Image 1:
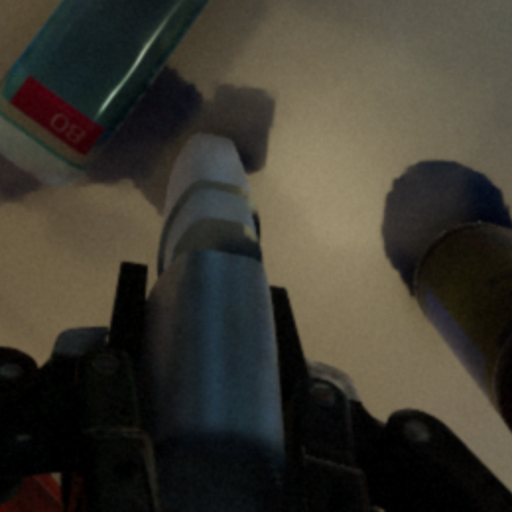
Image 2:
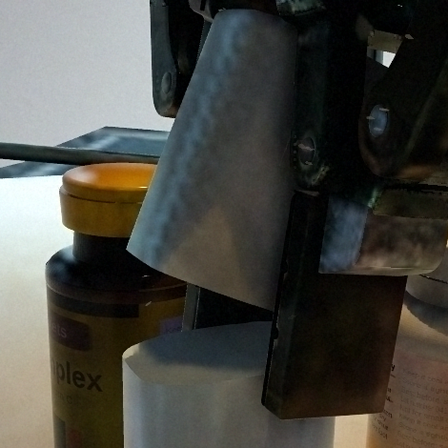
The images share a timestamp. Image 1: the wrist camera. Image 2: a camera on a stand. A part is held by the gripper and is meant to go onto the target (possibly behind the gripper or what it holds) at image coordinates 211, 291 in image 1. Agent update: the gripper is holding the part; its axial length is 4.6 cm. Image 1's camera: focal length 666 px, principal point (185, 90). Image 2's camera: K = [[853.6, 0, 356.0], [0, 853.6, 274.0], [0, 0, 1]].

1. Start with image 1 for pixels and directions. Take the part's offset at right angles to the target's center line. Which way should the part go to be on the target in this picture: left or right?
right
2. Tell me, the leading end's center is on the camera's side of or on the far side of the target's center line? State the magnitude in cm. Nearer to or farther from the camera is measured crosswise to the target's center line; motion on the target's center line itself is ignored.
0.15 cm to the far side
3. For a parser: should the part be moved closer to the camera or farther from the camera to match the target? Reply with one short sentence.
It should be moved closer to the camera.
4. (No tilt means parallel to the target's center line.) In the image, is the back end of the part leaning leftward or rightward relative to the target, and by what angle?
Leftward, 3°
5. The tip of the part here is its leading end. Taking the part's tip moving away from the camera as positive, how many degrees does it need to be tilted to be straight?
22°
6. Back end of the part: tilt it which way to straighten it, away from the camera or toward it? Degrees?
Toward the camera, 22°
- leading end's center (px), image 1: (204, 318)
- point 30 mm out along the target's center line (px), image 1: (215, 351)
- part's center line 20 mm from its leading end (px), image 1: (203, 390)
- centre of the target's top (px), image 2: (234, 349)
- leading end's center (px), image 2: (249, 292)
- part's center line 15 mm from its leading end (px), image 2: (279, 215)
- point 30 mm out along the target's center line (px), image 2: (238, 191)
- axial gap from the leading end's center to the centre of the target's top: 1.15 cm
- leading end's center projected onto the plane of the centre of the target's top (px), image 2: (247, 350)
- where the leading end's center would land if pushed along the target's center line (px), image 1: (203, 297)
